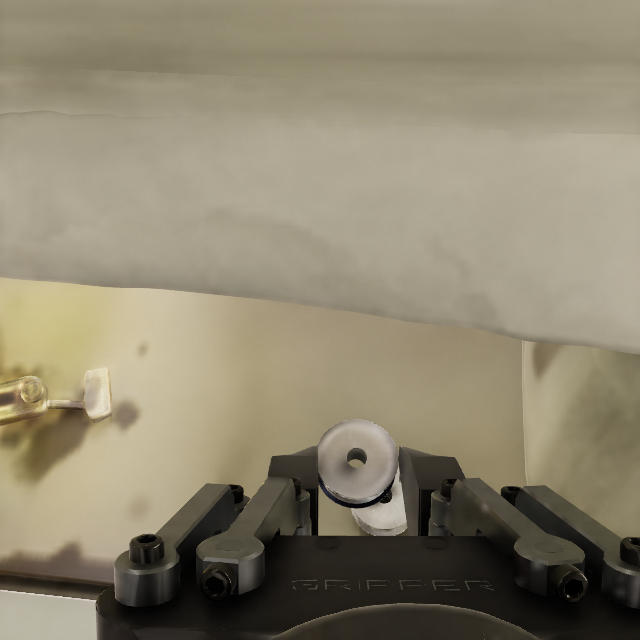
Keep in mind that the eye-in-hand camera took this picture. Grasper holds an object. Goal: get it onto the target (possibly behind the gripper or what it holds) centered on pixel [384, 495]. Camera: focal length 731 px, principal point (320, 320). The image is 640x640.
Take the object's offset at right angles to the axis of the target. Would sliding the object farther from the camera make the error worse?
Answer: No
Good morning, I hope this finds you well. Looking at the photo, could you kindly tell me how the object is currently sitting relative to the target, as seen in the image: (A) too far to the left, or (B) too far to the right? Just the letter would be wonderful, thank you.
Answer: A
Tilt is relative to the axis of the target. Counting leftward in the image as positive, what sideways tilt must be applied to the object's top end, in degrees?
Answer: 3°
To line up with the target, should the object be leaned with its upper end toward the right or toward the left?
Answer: Its upper end should be leaned toward the left.
